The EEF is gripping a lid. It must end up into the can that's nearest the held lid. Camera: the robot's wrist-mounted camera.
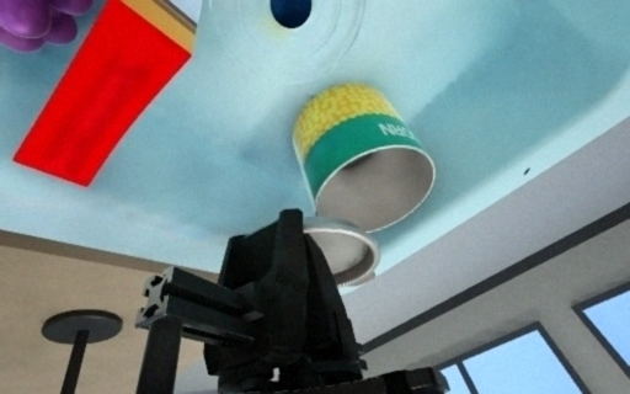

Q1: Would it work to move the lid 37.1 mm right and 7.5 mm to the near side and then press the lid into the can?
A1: No. Swing the lid's rear end 9.8° right, pivoting on its leading end. Then make that move, and push it straight in.
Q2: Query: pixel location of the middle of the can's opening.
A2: (375,196)
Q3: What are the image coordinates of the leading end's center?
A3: (312,249)
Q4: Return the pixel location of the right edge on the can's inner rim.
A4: (433,174)
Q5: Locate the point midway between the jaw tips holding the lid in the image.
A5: (278,228)
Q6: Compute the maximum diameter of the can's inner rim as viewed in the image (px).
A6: 125 px
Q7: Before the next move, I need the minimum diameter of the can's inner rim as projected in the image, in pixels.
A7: 73 px
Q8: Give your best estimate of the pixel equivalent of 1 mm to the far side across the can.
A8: 1.3
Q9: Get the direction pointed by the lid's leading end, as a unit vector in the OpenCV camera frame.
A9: [-0.07, -0.77, 0.63]
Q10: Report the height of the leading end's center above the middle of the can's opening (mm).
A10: 10.2 mm
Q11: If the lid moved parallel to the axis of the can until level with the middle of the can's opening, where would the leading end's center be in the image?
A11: (307,232)
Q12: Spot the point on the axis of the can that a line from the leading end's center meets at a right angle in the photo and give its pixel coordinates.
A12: (383,212)
